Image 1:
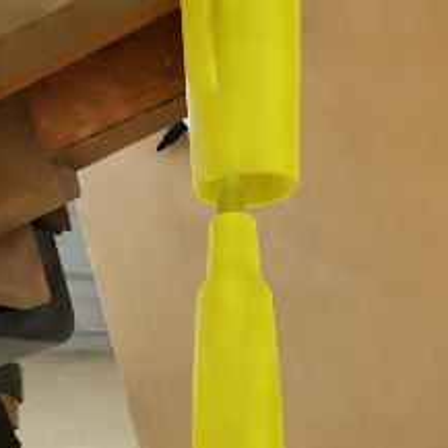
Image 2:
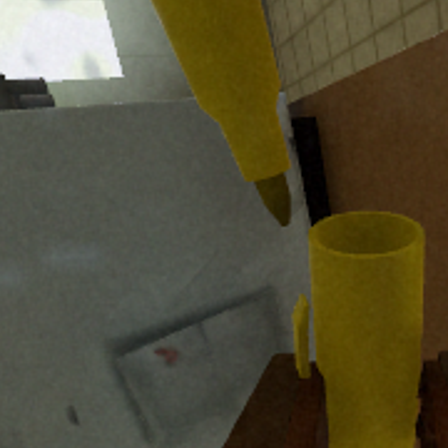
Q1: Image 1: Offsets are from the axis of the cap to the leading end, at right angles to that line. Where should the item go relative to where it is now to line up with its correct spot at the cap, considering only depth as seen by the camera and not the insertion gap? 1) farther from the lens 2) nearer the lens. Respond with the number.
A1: 1
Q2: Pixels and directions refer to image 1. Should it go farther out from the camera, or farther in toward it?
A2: Farther out from the camera, 9 mm.
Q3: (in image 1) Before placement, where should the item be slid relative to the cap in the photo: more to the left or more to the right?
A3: It should be slid more to the right.
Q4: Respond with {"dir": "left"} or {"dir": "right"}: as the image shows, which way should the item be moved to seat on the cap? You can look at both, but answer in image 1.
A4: {"dir": "right"}
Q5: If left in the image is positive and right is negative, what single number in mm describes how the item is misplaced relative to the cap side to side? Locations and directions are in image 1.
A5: +2 mm
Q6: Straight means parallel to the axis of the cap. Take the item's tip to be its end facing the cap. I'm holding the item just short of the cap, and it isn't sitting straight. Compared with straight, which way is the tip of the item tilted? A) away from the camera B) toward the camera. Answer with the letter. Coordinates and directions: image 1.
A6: A
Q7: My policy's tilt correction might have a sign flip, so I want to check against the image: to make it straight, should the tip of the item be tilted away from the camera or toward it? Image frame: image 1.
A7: The tip should be tilted toward the camera.
